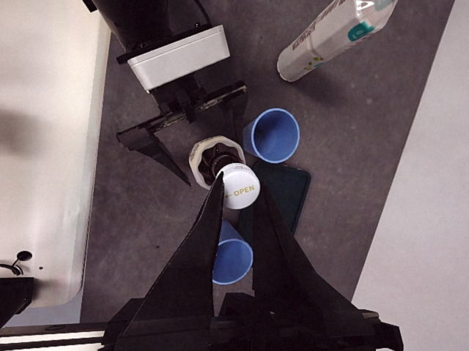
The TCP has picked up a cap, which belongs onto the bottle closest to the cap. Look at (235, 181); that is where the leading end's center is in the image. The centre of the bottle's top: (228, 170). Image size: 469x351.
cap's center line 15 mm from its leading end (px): (239, 191)
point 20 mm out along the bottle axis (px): (235, 174)
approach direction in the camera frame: [-0.27, -0.18, 0.95]

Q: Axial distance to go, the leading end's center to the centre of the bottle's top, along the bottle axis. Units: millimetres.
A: Unclear from this far: roughly 8 to 23 mm. A closer look would settle it.
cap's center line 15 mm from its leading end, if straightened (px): (241, 186)
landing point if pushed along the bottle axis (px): (229, 177)

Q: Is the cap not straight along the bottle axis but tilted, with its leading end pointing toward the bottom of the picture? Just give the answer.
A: no

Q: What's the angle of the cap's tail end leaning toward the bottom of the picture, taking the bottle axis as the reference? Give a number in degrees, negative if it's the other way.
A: 14.1

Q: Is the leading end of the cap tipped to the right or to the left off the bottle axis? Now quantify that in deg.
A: right, 4.8 deg

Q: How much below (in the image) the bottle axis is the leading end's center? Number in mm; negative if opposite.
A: 6

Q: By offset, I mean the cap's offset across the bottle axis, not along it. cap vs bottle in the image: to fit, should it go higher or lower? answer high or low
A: high
